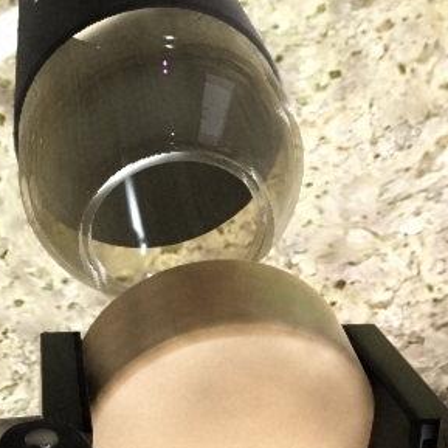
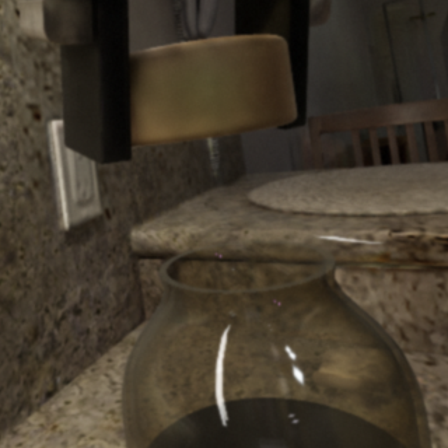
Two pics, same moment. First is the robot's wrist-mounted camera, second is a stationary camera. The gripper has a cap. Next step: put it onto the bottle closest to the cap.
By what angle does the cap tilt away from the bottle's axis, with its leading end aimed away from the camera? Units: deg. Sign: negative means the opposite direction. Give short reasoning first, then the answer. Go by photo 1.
Leading end at (207, 368)
20 mm back along its center line: (227, 442)
If it were straight, that would be at (226, 445)
The difference has a component of 1.9 px closer to the camera
At about 4.25 px/mm, that's 1.9 / 4.25 = 0.4 mm
Its back end leans asin(0.4 / 20) = 1° that way, so its leading end points farther from the camera
=> 1
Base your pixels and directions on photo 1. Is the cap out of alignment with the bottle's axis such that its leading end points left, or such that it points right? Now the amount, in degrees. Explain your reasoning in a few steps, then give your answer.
Leading end at (207, 368)
20 mm back along its center line: (227, 442)
If it were straight, that would be at (226, 445)
The difference has a component of 1.8 px right
At about 6.01 px/mm, that's 1.8 / 6.01 = 0.3 mm
Its back end leans asin(0.3 / 20) = 1° that way, so its leading end points left
=> Left, 1°
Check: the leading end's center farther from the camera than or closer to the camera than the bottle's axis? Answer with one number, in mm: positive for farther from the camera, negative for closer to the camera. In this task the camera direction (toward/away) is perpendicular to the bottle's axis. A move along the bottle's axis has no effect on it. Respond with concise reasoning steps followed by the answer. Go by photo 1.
Photo 1: leading end at (207, 368), bottle at (176, 240)
Photo 2: leading end at (195, 134), bottle at (242, 262)
Let g be the gap along the axis, d the offset away from photo 1's camera, and s the offset to the right in photo 1
s ≈ -0.2 mm
In photo 1 it looks 24.5 mm out along the axis: 0.54 g + 0.84 d = 24.5
In photo 2 it looks 32.0 mm out along the axis: 0.96 g + 0.16 d - 0.23 s = 32.0
Solving: g = 31.8 mm, d = 8.7 mm
=> 8.7
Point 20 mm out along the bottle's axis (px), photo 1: (190, 295)
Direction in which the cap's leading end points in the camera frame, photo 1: [-0.05, -0.55, 0.84]
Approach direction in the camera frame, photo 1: [-0.04, -0.57, 0.82]
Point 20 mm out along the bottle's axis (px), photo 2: (230, 179)
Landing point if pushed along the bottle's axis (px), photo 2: (214, 258)
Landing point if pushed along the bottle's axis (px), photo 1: (183, 273)
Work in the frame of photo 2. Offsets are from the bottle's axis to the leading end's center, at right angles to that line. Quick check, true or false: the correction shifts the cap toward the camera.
True
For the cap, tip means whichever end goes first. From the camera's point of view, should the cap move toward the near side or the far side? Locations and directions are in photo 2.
Toward the near side.
